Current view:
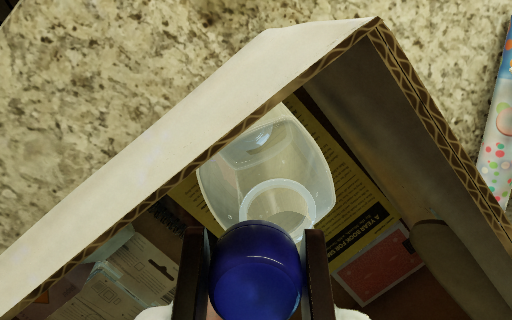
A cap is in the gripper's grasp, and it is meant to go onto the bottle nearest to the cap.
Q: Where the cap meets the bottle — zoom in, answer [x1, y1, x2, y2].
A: [180, 140, 360, 320]
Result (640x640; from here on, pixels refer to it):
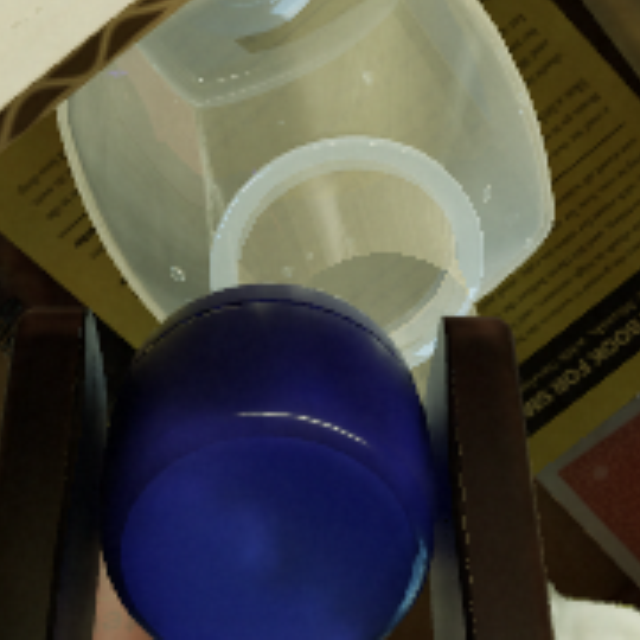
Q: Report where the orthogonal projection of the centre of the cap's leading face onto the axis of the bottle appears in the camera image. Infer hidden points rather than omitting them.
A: [386, 381]
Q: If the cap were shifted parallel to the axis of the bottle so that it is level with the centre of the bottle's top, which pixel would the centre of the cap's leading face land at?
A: [263, 375]
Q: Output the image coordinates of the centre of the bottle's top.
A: [375, 350]
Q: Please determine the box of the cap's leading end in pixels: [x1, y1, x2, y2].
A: [121, 277, 417, 528]
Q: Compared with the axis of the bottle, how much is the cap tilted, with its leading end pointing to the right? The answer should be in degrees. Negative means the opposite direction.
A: +6
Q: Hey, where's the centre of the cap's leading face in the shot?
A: [269, 408]
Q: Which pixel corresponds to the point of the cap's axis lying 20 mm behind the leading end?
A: [267, 542]
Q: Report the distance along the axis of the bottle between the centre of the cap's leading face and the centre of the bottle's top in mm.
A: 6 mm
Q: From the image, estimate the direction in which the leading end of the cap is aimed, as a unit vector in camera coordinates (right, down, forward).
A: [0.01, -0.35, 0.94]
